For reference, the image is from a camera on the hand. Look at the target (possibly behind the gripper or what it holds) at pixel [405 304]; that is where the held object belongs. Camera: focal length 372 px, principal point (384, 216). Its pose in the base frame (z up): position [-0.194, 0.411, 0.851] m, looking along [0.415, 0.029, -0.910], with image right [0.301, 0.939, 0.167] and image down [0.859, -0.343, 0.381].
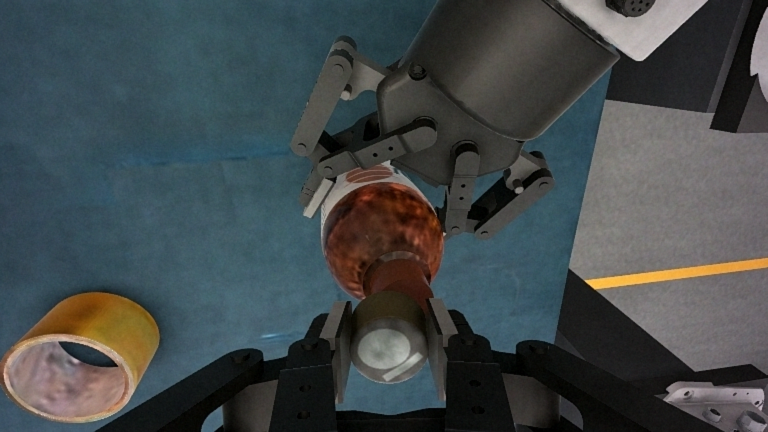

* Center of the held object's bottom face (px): (388, 323)
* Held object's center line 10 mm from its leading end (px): (388, 339)
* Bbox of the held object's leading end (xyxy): [350, 290, 425, 355]
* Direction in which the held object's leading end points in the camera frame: [-0.01, -0.31, 0.95]
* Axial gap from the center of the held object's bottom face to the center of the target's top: 4.2 mm
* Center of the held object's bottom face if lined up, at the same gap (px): (407, 310)
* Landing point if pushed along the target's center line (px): (386, 317)
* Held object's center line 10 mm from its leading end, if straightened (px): (392, 340)
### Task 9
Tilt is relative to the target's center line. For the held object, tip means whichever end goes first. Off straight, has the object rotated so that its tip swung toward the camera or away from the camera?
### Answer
Away from the camera
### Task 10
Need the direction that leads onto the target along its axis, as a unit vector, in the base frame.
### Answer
[0.00, 0.00, -1.00]
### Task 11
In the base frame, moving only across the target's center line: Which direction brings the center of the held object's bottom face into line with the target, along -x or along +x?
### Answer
-x
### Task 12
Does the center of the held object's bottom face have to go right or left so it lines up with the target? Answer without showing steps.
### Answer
Right
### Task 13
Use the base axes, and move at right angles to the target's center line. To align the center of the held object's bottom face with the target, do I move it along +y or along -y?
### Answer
+y
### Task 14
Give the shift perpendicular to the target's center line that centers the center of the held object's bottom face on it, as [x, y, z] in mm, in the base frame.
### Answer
[-3.0, 9.2, 0.0]
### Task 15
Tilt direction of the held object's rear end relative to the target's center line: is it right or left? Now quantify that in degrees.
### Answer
7 degrees left
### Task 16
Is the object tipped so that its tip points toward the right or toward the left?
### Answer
Its tip points toward the right.
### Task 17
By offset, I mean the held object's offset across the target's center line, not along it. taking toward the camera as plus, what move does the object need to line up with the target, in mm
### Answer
+3.4 mm
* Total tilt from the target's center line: 10 degrees
